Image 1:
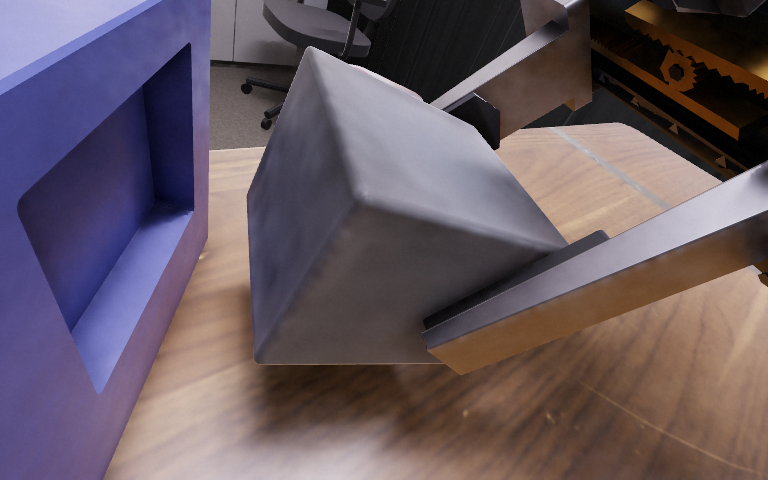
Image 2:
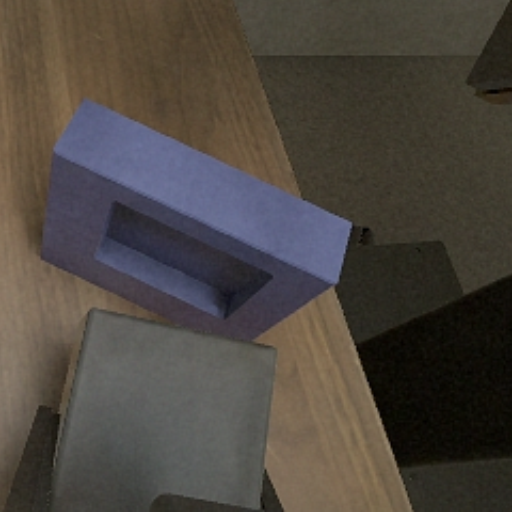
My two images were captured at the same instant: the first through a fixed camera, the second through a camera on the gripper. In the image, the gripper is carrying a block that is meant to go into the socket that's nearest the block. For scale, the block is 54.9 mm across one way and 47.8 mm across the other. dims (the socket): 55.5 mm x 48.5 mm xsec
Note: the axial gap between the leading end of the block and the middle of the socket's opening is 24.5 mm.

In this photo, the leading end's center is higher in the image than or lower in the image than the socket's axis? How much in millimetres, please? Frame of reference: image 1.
8 mm higher

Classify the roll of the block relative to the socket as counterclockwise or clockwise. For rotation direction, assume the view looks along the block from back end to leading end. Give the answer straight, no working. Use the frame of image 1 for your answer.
Clockwise

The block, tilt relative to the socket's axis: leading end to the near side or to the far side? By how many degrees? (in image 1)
18.3 degrees to the near side
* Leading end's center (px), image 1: (280, 195)
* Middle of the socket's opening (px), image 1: (147, 208)
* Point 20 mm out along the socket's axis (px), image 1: (251, 229)
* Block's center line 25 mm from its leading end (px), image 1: (376, 219)
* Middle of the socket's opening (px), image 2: (174, 266)
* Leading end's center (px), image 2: (168, 331)
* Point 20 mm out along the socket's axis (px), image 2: (153, 316)
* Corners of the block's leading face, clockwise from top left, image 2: (90, 305), (280, 347), (228, 350), (79, 318)
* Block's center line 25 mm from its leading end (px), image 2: (154, 414)
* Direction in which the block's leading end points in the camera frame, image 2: [0.19, -0.94, 0.29]
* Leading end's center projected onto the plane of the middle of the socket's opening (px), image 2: (194, 266)
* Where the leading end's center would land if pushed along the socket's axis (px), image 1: (156, 167)

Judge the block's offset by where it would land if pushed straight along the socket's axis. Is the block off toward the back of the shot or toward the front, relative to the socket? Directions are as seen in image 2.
Toward the front

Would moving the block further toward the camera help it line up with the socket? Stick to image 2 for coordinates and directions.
No

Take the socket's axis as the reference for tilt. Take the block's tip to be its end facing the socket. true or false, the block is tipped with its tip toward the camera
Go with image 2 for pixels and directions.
true

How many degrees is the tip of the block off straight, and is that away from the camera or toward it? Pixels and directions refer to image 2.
13.9°, toward the camera
